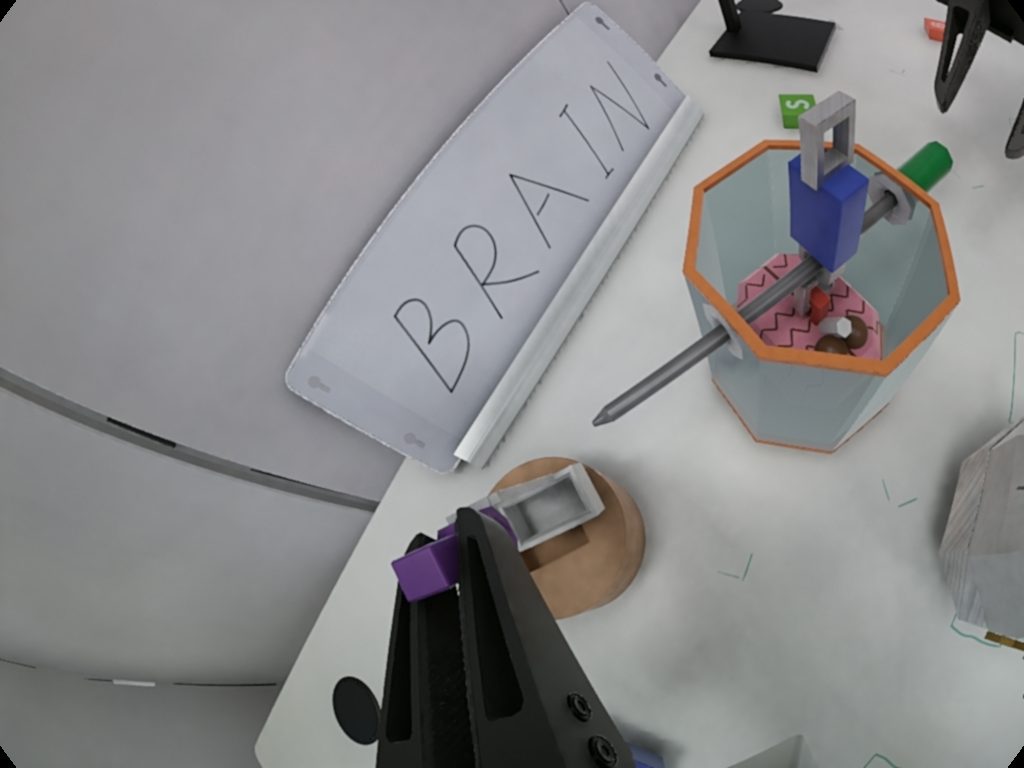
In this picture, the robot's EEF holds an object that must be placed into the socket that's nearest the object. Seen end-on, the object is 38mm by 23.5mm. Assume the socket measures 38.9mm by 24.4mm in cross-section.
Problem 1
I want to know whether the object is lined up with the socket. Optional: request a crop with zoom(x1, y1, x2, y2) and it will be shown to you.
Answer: zoom(370, 240, 770, 640)
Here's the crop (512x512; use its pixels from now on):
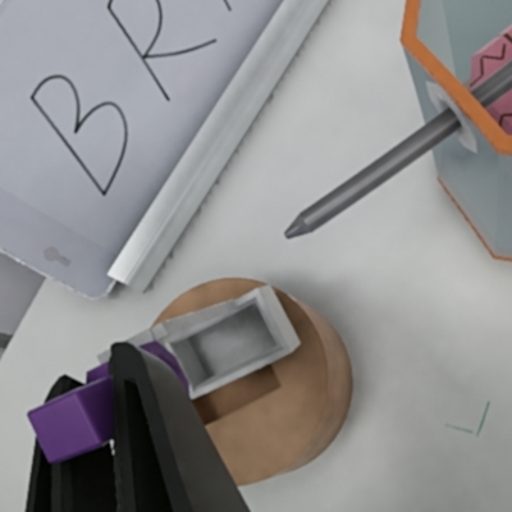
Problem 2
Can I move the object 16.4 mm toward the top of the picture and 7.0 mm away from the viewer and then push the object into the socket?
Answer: No. That move goes the wrong way. Tilt the object's rear end 15° toward the top of the picture and 10° away from the viewer, pivoting on its leading end. Roll it 3° anticlockwise, as seen from its rear end. Move the object 16.4 mm toward the bottom of the picture and 7.0 mm away from the viewer. Then guide it straight in.
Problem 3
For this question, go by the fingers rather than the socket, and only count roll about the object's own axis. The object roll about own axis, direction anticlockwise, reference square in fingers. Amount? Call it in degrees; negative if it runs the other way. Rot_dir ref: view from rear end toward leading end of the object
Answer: -5
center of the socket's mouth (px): (222, 381)
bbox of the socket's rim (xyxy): [169, 327, 281, 432]
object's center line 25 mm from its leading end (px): (214, 351)
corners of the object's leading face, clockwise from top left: (179, 332), (269, 283), (301, 343), (207, 388)
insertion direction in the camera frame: [0.50, 0.36, 0.79]
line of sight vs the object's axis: 19°
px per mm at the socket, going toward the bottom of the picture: 2.7
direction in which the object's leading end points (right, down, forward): [0.39, 0.10, 0.92]
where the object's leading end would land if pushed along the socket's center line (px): (249, 341)
